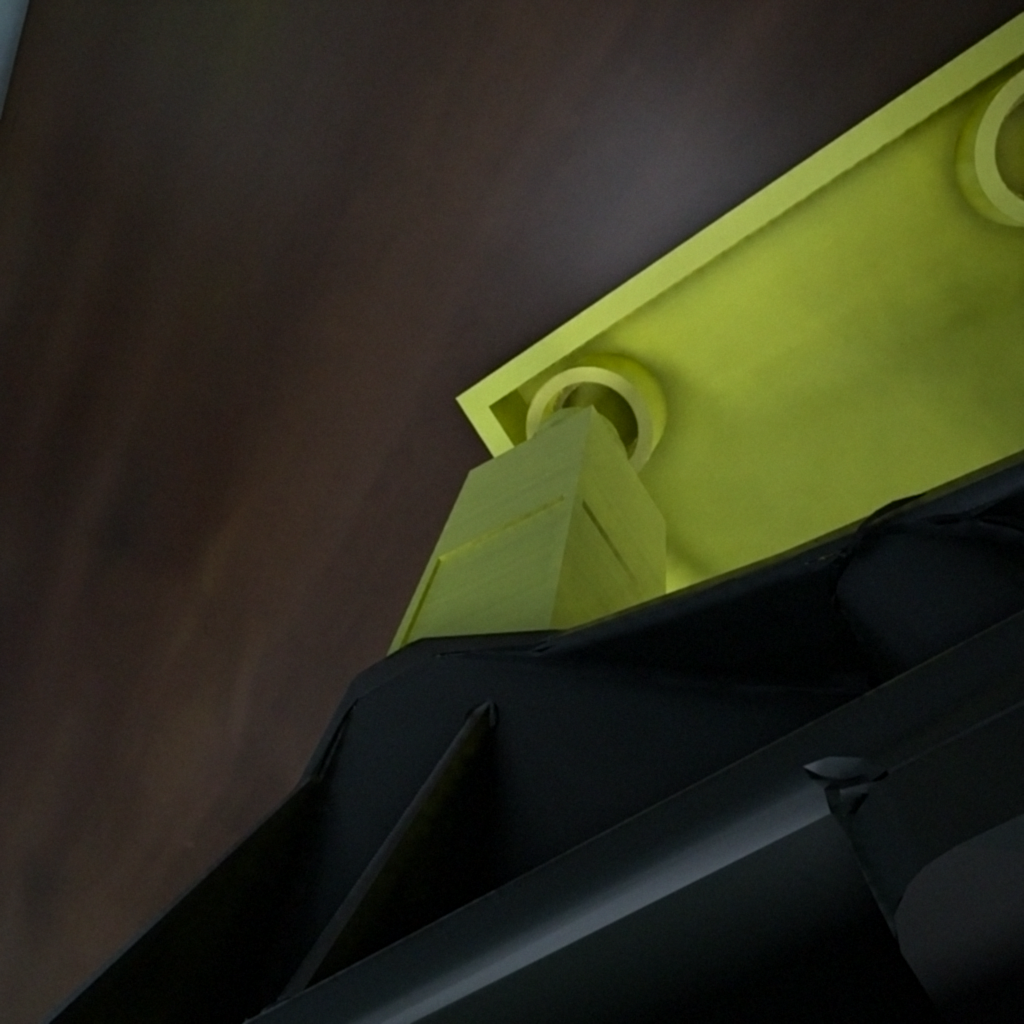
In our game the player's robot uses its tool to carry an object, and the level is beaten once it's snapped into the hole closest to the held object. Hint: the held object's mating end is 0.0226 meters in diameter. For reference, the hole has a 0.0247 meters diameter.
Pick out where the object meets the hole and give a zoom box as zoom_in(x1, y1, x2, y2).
zoom_in(350, 280, 680, 610)
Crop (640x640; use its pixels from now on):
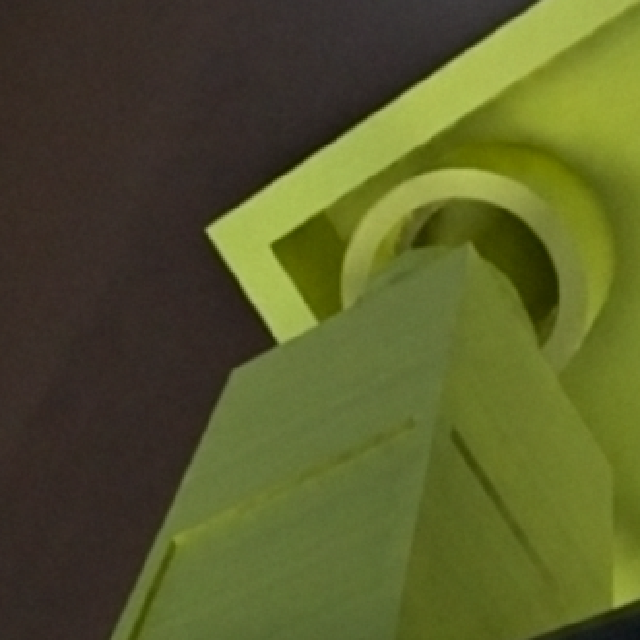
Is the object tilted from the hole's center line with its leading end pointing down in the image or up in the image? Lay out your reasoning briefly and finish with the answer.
Leading end at (440,323)
50 mm back along its center line: (394,536)
If it were straight, that would be at (319,448)
The difference has a component of 85.2 px down in the image
At about 10.0 px/mm, that's 85.2 / 10.0 = 8.5 mm
Its back end leans asin(8.5 / 50) = 10° that way, so its leading end points up in the image
=> up
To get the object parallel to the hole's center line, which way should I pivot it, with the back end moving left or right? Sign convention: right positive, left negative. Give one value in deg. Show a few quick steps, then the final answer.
Leading end at (440,323)
50 mm back along its center line: (394,536)
If it were straight, that would be at (319,448)
The difference has a component of 73.3 px right
At about 10.3 px/mm, that's 73.3 / 10.3 = 7.1 mm
Its back end leans asin(7.1 / 50) = 8° that way, so its leading end points left
=> -8
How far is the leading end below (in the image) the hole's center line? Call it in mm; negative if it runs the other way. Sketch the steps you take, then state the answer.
Leading end at (440,323), hole at (462,294)
Gap along the axis ≈ 12.5 mm
Pushed straight in, it lands at (462,300)
Its miss has a component of 6.0 px down in the image
Scale that way ≈ 7.69 px/mm
Offset = 6.0 / 7.69 = 0.8 mm
=> +0.8
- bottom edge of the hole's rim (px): (459,388)
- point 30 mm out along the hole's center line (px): (403,353)
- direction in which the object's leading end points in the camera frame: [0.15, -0.47, 0.87]
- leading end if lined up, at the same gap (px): (439,316)
